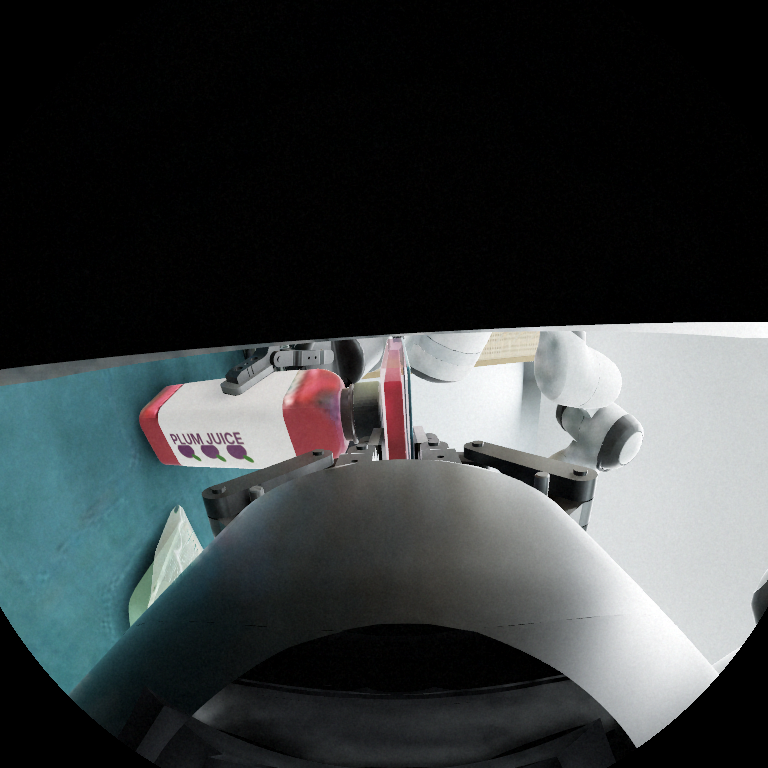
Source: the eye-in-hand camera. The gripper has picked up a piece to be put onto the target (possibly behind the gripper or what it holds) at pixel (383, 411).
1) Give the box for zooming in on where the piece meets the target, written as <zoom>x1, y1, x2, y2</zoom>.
<zoom>220, 340, 530, 650</zoom>
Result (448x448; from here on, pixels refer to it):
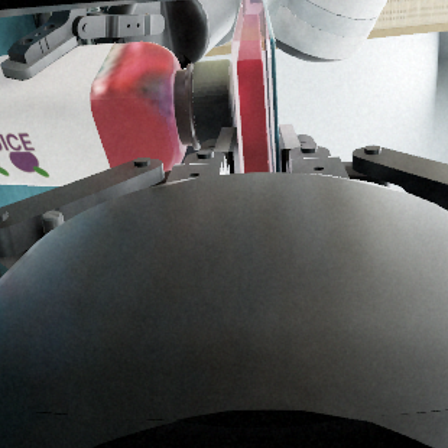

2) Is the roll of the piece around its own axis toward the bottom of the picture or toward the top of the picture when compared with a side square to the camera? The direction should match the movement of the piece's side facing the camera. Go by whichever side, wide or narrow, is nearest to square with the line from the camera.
Down

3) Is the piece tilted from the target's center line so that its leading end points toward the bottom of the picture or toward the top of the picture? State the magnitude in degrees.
1.3 degrees up

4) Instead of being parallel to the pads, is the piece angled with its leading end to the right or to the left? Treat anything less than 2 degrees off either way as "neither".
Left
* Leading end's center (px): (243, 103)
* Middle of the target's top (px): (235, 103)
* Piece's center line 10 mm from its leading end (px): (264, 102)
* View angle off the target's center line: 86.9 degrees
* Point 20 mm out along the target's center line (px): (277, 100)
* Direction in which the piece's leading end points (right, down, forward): [-1.00, 0.06, 0.05]
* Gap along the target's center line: 4 mm
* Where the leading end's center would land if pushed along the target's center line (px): (235, 104)
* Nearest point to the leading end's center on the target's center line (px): (243, 102)
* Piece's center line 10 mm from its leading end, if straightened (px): (264, 102)
